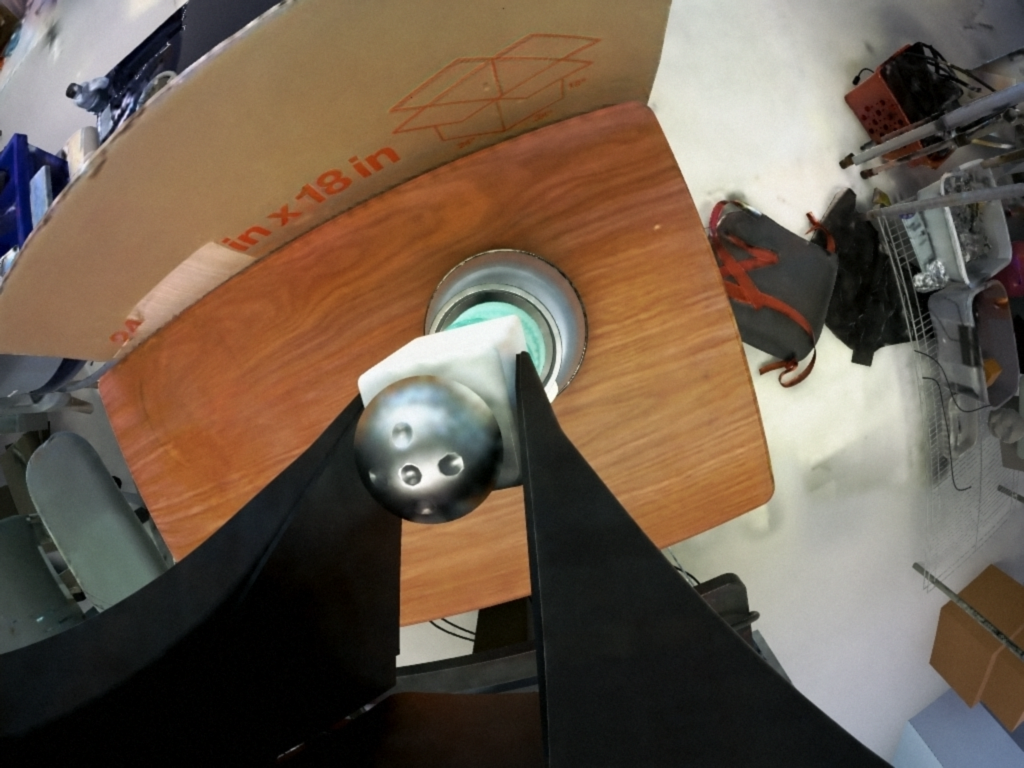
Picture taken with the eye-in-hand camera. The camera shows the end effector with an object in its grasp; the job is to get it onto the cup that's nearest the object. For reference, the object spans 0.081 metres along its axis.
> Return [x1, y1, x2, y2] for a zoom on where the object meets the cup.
[360, 280, 620, 540]
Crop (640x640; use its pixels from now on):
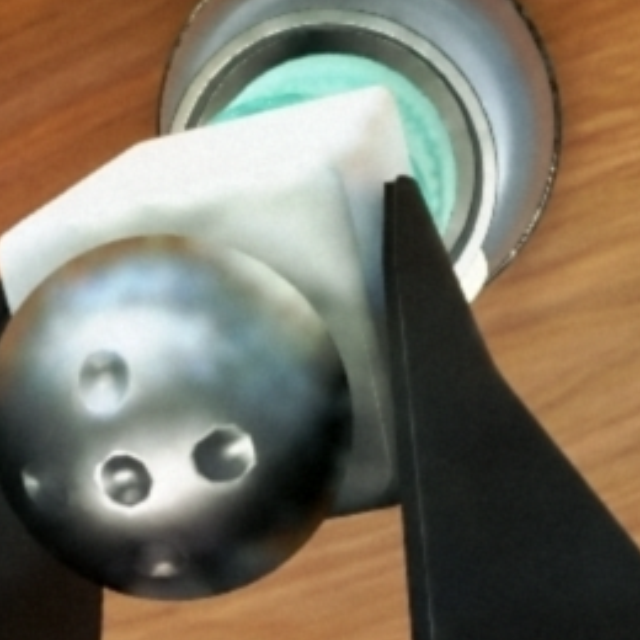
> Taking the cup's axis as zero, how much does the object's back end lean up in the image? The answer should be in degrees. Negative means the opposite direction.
-1
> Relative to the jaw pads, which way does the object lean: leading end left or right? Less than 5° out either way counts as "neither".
neither
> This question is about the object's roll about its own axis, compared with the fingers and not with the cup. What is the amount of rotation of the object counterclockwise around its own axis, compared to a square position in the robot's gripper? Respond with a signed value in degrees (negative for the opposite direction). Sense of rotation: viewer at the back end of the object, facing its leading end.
+7
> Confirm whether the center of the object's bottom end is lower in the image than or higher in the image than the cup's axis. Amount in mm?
0.1 mm lower
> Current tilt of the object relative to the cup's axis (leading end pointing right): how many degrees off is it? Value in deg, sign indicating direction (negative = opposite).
+1
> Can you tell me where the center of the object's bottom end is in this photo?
x=290, y=243
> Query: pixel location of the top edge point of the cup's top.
x=290, y=94
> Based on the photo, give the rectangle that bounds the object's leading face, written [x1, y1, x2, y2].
[131, 81, 451, 394]
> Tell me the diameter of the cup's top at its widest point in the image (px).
279
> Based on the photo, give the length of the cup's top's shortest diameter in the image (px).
272
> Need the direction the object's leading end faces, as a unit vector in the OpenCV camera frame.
[0.05, -0.19, 0.98]
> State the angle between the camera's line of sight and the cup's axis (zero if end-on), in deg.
11
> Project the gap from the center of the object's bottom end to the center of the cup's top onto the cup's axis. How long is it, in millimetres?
Unclear from nearly end-on: roughly 0 to 11 mm. A look from the side would settle it.
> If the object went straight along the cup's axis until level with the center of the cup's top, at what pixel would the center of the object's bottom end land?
x=294, y=237
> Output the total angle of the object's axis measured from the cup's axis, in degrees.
1
